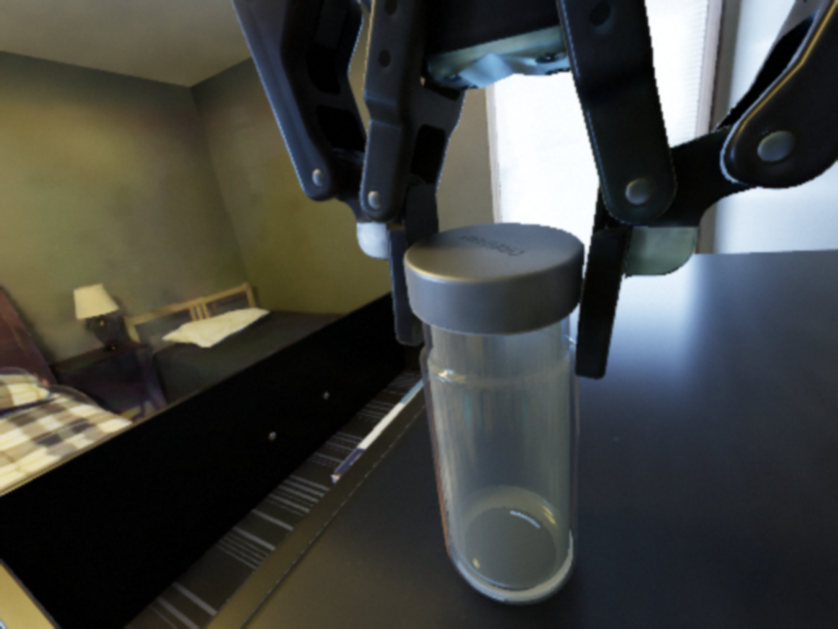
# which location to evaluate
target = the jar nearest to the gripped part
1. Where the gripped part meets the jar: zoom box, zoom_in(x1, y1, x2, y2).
zoom_in(360, 140, 640, 420)
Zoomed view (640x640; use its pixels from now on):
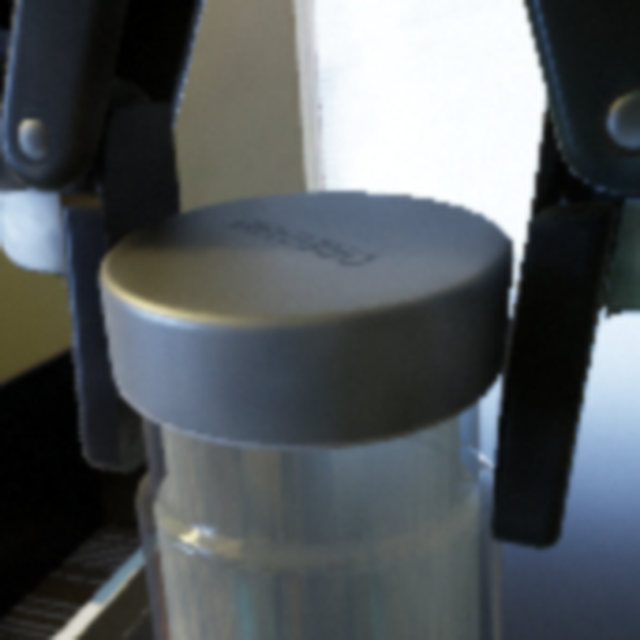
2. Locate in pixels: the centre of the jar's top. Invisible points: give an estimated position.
[307, 465]
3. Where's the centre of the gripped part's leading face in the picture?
[299, 352]
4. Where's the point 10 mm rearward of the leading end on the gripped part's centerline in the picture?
[297, 273]
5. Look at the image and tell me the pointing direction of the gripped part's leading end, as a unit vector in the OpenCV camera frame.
[0.12, 0.88, 0.46]
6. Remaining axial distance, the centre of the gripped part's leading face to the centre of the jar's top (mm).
14.6 mm
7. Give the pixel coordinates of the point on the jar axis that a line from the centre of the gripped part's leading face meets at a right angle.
[299, 353]
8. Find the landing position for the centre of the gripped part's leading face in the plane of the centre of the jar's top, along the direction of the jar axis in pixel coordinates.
[307, 464]
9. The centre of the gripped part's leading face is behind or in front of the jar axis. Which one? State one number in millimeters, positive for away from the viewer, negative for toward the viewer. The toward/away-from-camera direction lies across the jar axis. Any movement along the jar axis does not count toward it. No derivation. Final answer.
0.3
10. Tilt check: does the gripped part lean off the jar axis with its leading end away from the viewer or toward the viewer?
Away
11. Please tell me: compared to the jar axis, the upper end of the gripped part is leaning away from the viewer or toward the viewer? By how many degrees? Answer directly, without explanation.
10° toward
